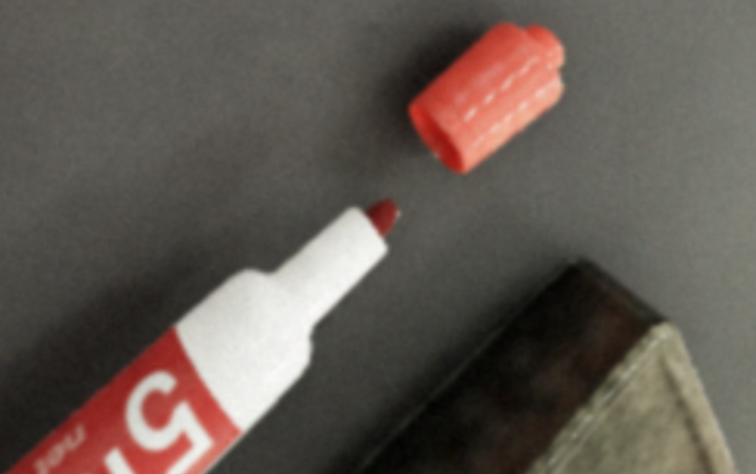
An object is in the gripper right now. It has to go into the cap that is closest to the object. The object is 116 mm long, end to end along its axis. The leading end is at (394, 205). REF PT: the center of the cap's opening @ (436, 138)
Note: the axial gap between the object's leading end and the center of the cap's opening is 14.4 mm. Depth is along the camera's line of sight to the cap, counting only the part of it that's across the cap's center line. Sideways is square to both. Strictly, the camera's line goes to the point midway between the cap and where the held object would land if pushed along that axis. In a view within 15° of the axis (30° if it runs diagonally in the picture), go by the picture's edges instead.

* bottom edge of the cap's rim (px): (460, 169)
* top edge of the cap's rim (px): (412, 108)
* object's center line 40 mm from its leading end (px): (181, 403)
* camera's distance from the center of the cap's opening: 14.0 cm
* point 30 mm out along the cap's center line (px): (299, 255)
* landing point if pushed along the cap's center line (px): (458, 149)
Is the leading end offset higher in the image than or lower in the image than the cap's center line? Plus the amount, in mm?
lower, 3.8 mm
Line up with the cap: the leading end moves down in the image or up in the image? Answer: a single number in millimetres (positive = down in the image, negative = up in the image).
-3.8
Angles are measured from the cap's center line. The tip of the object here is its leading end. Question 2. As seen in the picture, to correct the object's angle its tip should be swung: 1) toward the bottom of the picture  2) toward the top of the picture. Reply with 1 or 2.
1
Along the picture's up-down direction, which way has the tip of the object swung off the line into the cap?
Upward
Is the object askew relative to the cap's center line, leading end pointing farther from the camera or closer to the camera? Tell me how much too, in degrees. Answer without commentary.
closer, 2.6 degrees
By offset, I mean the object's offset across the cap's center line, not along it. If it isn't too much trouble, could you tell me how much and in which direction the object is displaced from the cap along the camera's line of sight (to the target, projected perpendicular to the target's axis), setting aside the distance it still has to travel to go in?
6.5 mm toward the camera
